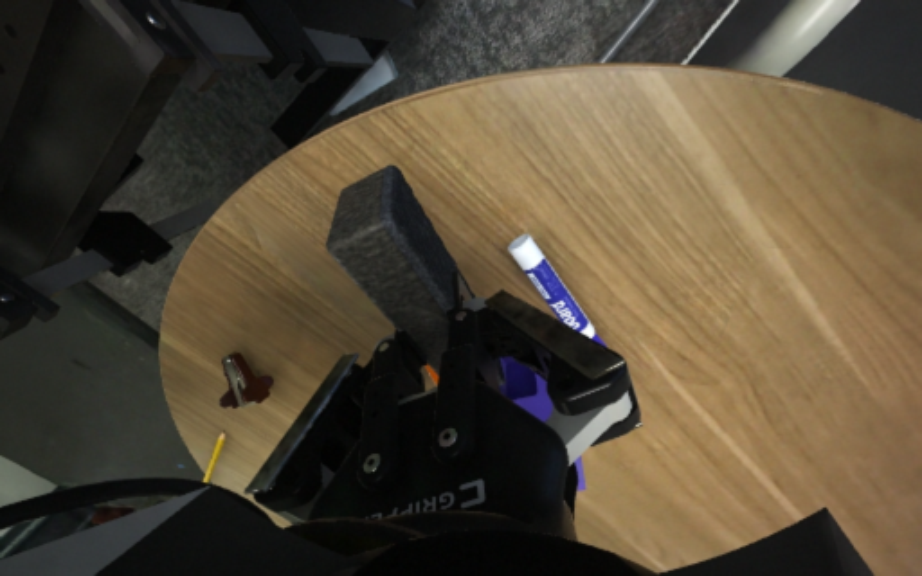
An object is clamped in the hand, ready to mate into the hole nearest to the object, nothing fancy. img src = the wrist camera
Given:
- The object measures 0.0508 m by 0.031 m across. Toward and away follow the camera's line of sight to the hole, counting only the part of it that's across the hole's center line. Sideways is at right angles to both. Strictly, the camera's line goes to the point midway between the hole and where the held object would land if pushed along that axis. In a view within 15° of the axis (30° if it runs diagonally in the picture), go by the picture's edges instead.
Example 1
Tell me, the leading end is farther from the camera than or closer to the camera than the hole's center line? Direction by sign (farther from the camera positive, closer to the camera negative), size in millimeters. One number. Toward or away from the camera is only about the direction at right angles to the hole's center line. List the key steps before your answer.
Leading end at (477, 359), hole at (510, 364)
Gap along the axis ≈ 27.6 mm
Pushed straight in, it lands at (493, 380)
Its miss has a component of 3.2 px closer to the camera
Scale that way ≈ 1.22 px/mm
Offset = 3.2 / 1.22 = 2.6 mm
So: -2.6
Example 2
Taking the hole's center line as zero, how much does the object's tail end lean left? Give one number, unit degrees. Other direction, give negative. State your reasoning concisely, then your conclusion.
Leading end at (477, 359)
50 mm back along its center line: (442, 311)
If it were straight, that would be at (440, 312)
The difference has a component of 2.1 px right
At about 1.84 px/mm, that's 2.1 / 1.84 = 1.1 mm
Its tail end leans asin(1.1 / 50) = 1° that way, so its leading end points left
So: -1
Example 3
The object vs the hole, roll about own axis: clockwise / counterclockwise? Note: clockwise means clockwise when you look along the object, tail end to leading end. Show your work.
Across its leading end, its midline runs from (456, 367) to (498, 351)
Matched to the hole, that would run from (456, 364) to (499, 355)
So it's rolled about 10° counterclockwise
So: counterclockwise
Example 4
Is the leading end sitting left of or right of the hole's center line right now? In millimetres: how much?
left, 16.3 mm
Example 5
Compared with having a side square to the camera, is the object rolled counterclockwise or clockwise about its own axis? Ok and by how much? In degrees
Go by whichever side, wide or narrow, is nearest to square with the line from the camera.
clockwise, 20 degrees
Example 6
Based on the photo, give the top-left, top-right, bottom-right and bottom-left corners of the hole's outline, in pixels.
(487, 338), (529, 328), (538, 394), (489, 404)
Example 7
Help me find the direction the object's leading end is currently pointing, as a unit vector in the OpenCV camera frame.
[0.41, 0.66, 0.63]
